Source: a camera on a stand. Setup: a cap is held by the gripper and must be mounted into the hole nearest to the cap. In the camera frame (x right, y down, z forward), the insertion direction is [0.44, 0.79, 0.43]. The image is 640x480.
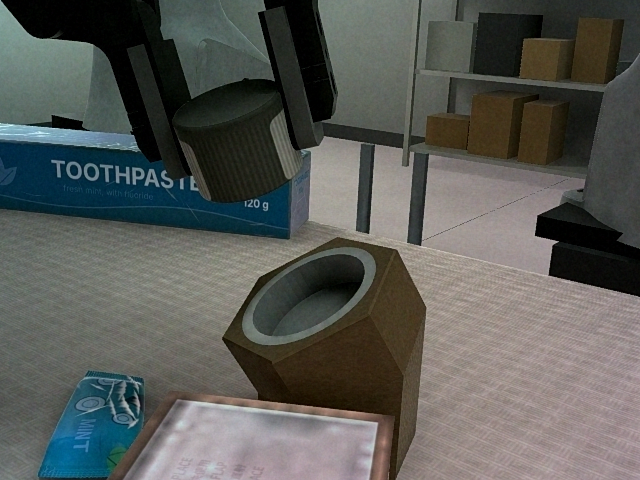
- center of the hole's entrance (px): [307, 293]
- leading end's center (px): [251, 175]
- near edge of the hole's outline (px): [323, 321]
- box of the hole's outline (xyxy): [252, 254, 364, 336]
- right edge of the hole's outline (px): [361, 261]
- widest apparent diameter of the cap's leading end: 109 px
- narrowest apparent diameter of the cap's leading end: 45 px
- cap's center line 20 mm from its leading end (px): [228, 111]
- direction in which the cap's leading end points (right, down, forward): [0.26, 0.82, 0.51]
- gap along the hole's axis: 33.6 mm
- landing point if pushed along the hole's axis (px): [305, 267]
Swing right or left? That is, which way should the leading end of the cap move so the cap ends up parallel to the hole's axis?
right
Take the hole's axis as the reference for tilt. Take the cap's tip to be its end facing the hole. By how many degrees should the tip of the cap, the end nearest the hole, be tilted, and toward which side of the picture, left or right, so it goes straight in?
9.8° to the right
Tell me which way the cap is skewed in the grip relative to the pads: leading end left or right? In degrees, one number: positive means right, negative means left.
-0.4
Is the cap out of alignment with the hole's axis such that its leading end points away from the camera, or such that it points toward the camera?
away
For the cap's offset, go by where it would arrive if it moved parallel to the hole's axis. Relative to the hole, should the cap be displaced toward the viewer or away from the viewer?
Toward the viewer
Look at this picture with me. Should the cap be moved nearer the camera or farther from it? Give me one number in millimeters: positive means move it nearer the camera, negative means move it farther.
+14.8 mm
